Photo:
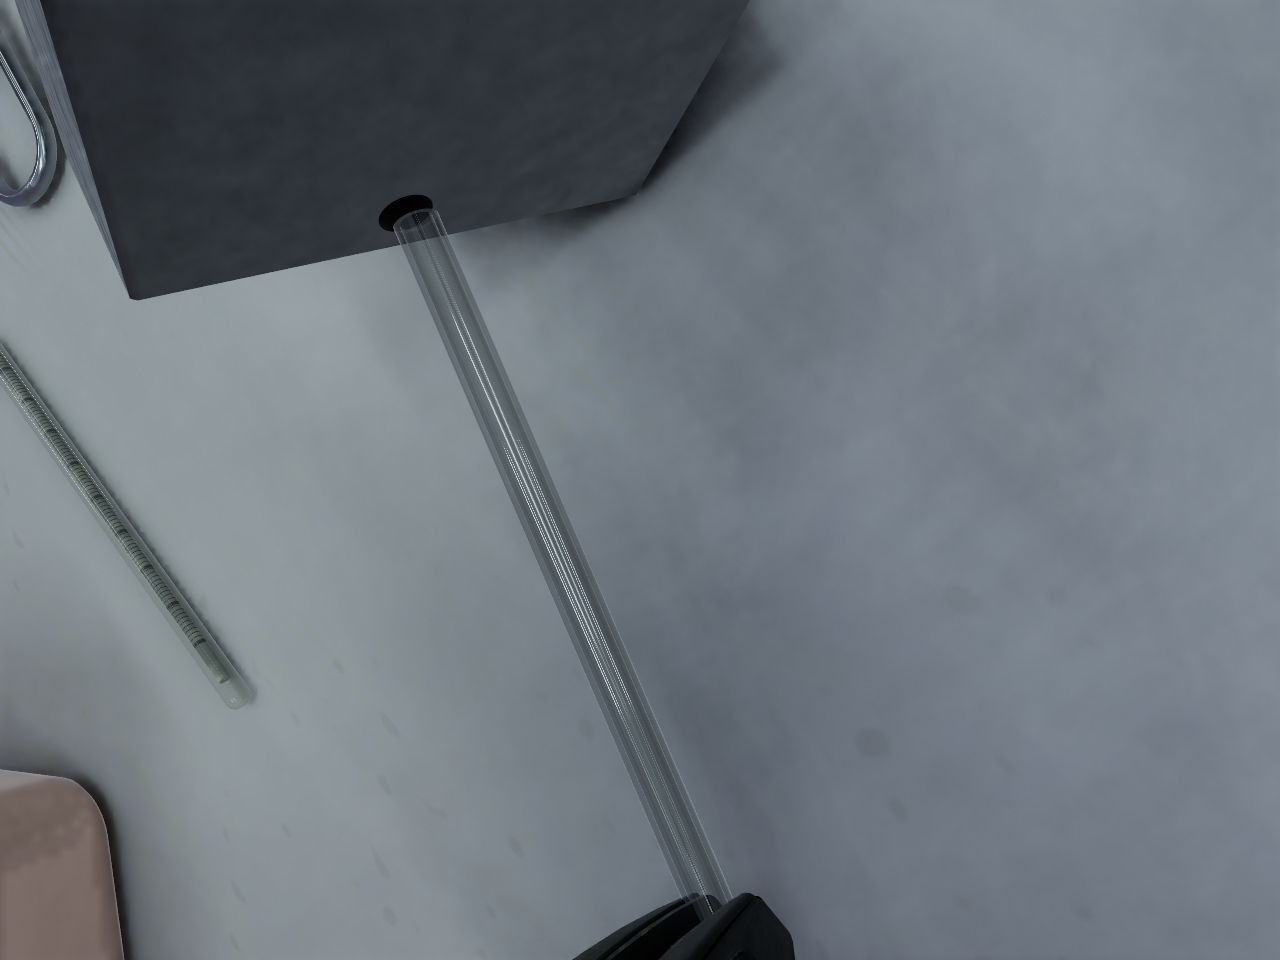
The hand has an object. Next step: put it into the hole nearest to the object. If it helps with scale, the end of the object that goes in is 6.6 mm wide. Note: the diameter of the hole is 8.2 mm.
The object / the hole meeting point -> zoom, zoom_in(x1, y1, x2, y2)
zoom_in(290, 70, 600, 380)
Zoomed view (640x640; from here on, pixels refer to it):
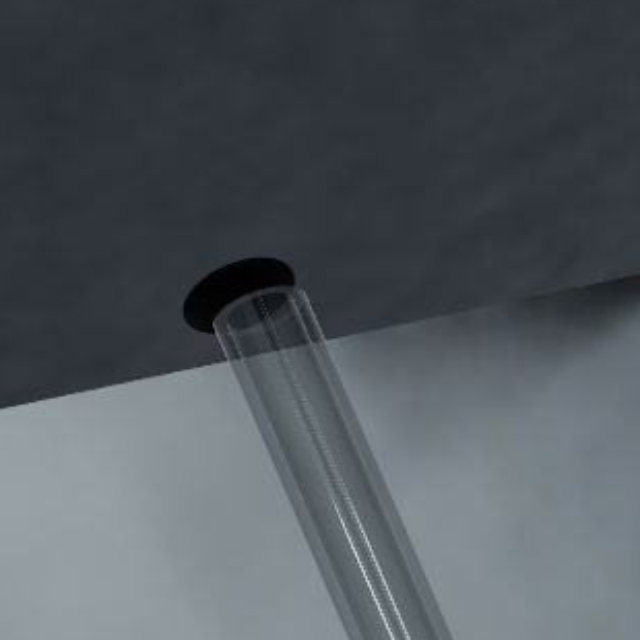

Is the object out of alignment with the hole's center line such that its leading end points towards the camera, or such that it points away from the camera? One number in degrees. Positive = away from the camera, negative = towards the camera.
-8

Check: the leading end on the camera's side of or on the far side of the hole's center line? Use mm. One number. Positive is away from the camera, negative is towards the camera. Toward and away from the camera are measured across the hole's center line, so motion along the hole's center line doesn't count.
-2

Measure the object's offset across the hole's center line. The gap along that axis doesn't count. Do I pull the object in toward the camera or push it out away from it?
Push it out away from the camera, 2 mm.

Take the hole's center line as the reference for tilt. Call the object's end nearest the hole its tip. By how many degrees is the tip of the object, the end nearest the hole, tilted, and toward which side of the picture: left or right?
4° to the right

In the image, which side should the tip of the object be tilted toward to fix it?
Left
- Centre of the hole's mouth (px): (239, 296)
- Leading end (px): (259, 311)
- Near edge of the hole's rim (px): (223, 265)
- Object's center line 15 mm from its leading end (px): (346, 512)
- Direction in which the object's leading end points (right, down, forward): [-0.40, -0.92, 0.02]
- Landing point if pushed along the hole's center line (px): (243, 278)
